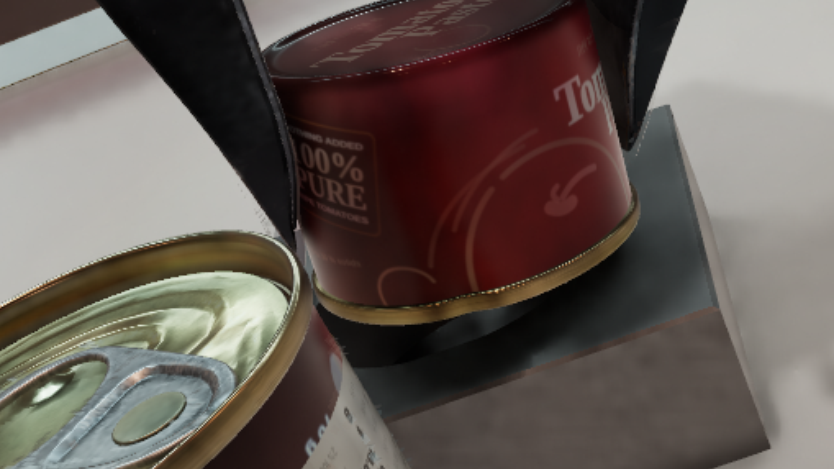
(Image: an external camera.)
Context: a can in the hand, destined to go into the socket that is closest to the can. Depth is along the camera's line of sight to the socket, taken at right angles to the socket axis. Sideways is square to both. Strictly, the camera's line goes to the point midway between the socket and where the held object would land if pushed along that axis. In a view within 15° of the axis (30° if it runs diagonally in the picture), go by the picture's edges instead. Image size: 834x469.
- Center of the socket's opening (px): (455, 271)
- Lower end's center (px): (481, 244)
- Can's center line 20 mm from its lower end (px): (449, 133)
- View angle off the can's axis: 68°
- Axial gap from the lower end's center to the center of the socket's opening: 9 mm
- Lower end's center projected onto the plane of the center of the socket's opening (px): (501, 290)

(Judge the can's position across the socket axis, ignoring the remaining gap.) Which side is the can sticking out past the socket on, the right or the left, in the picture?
right

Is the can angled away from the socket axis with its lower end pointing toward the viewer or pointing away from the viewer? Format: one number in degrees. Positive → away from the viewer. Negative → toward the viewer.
-1

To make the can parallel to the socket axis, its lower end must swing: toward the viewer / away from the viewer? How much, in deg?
1° away

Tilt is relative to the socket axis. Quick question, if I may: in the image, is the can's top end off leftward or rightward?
It is off 8° rightward.

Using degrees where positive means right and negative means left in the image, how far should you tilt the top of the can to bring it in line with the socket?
-8°

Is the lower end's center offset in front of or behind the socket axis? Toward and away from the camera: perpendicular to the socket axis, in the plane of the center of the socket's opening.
In front
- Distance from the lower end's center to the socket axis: 16 mm
